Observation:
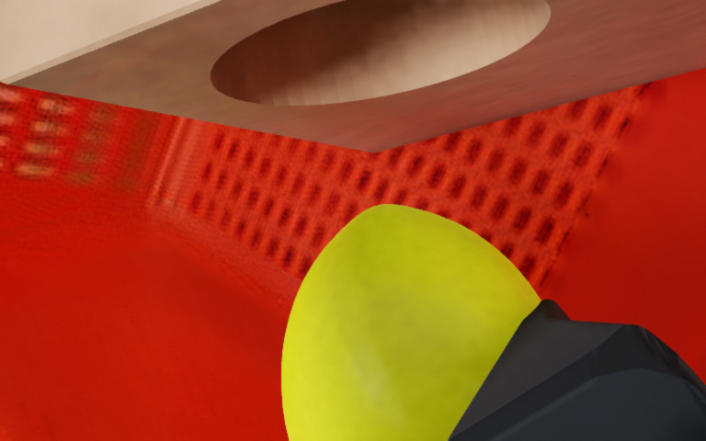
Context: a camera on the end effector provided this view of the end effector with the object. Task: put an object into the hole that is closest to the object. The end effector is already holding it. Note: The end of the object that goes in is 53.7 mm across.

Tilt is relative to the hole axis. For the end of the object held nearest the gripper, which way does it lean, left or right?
right
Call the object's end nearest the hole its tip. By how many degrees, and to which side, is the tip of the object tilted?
4° to the left
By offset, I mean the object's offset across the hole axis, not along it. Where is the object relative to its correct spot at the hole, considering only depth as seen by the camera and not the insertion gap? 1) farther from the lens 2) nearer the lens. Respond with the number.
1
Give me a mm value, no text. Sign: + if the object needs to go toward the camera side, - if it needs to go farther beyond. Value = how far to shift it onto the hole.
7.0
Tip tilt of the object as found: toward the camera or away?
As found, the tip is tilted 17° toward the camera.
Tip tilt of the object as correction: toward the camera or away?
As correction, the tip should be tilted 17° away from the camera.
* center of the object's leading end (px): (376, 206)
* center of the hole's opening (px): (379, 56)
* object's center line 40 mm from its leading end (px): (429, 405)
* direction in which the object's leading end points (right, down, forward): [-0.26, -0.94, -0.21]
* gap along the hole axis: 24.7 mm
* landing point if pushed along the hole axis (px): (352, 73)
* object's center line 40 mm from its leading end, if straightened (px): (417, 430)
